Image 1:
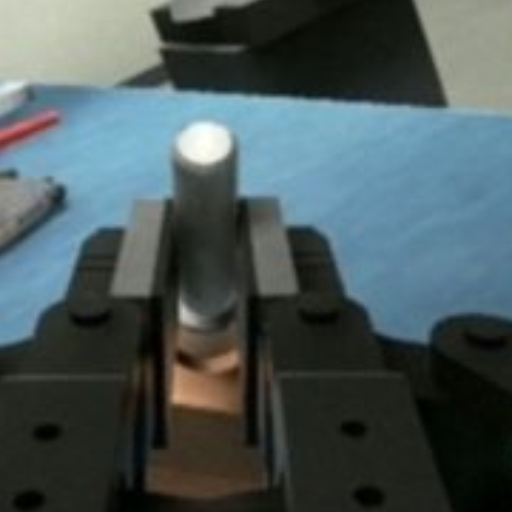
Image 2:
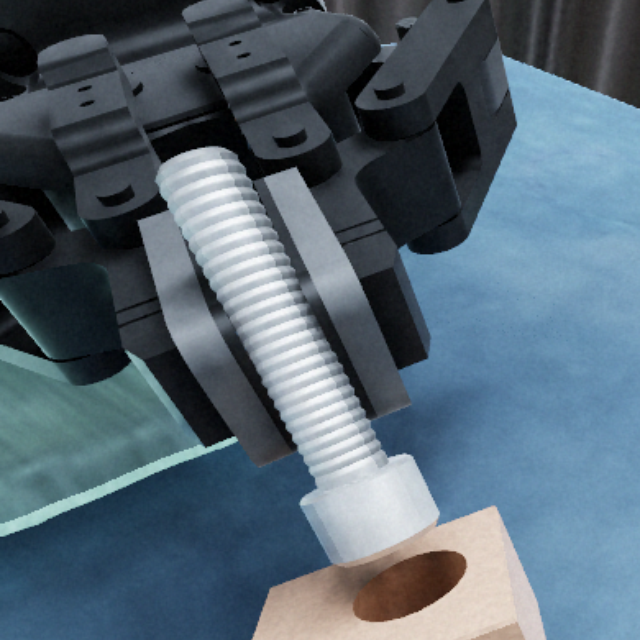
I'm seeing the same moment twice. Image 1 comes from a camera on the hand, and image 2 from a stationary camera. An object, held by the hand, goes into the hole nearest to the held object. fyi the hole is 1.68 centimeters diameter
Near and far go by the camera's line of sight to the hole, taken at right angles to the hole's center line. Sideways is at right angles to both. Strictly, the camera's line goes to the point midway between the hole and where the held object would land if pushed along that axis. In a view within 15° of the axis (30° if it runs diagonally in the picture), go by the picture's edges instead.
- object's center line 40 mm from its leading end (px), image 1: (205, 184)
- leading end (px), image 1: (208, 321)
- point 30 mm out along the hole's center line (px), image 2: (302, 382)
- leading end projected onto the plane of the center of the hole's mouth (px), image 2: (408, 578)
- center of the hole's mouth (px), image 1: (208, 336)
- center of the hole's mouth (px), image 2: (410, 584)
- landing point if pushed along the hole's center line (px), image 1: (208, 344)

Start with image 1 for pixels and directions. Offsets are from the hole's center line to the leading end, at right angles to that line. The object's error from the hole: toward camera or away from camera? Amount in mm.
Toward camera, 2 mm.

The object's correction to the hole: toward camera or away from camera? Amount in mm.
Away from camera, 2 mm.
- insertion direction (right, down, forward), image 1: [-0.01, 0.80, 0.61]
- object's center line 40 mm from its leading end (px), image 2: (236, 245)
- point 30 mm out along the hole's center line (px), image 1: (207, 215)
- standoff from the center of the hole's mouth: 6 mm

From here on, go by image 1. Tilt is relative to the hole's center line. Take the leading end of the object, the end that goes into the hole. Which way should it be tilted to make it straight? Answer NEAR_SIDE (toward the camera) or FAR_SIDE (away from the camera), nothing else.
NEAR_SIDE
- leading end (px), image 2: (389, 543)
